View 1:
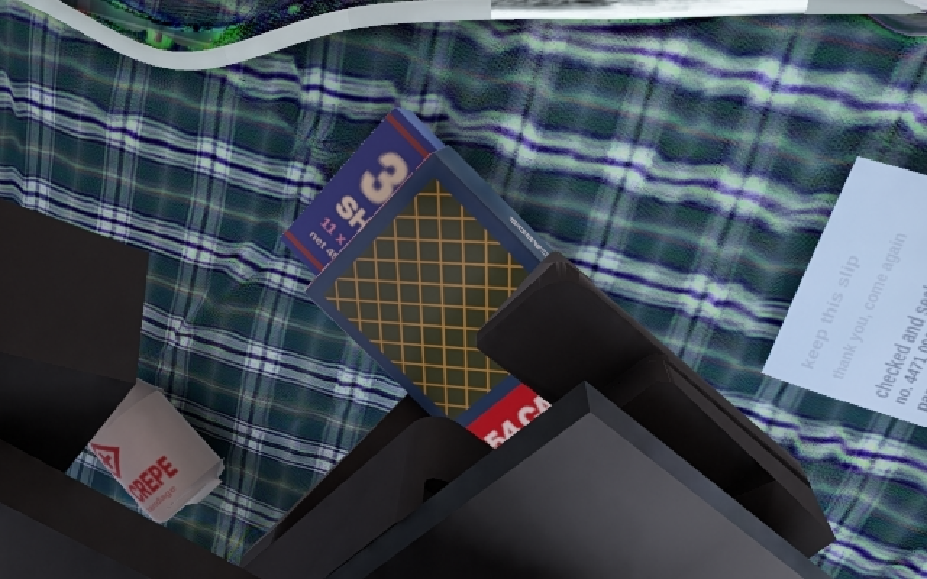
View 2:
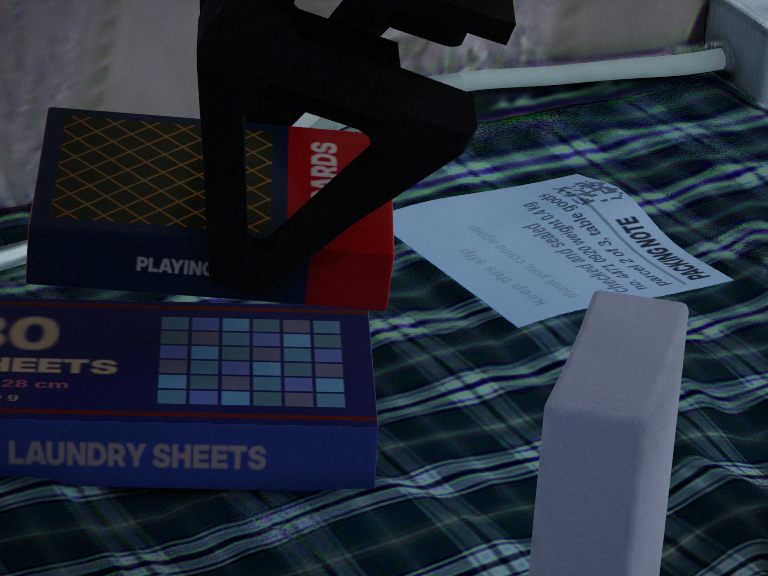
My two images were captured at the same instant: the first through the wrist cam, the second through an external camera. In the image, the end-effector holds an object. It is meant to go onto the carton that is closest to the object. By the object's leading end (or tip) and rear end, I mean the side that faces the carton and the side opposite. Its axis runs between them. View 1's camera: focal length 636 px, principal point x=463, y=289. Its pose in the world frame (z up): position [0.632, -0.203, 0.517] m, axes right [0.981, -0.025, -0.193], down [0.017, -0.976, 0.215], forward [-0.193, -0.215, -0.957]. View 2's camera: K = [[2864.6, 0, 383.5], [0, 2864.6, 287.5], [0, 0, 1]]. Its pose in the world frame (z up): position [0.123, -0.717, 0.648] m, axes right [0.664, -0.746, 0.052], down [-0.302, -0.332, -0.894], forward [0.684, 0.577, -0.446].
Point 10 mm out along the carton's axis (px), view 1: x=440, y=296
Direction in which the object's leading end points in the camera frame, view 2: [-0.10, 0.83, 0.54]
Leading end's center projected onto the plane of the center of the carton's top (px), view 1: x=501, y=294
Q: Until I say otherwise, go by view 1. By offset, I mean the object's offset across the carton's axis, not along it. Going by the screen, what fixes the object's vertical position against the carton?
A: Bring it higher
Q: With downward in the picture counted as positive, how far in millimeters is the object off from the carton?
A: +0.9 mm
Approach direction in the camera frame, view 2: [-0.05, 0.89, 0.45]
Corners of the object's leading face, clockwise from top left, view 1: x=448, y=141, x=663, y=362, x=522, y=465, x=328, y=273
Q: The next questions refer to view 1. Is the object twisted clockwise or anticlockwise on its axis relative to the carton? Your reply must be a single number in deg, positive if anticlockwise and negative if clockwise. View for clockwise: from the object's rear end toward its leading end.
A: -1
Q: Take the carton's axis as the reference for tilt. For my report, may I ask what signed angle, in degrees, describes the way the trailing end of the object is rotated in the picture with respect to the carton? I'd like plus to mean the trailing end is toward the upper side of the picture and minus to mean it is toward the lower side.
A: -7°
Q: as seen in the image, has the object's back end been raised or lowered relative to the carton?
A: it's been lowered.
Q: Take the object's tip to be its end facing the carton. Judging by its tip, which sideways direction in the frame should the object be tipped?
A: Left
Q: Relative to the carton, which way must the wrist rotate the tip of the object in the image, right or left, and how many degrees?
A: Left, 3 degrees
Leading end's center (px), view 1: x=488, y=315
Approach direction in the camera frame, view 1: [0.19, -0.22, 0.96]
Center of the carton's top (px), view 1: x=446, y=290
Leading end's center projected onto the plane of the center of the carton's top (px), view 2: x=207, y=336
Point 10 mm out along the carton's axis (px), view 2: x=150, y=323
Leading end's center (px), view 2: x=210, y=236
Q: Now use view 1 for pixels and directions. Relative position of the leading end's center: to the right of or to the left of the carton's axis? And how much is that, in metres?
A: Right, 0.0197 m
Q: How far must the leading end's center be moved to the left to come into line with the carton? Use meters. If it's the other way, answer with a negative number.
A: 0.0197
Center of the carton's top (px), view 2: x=149, y=358
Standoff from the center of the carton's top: 0.0289 m
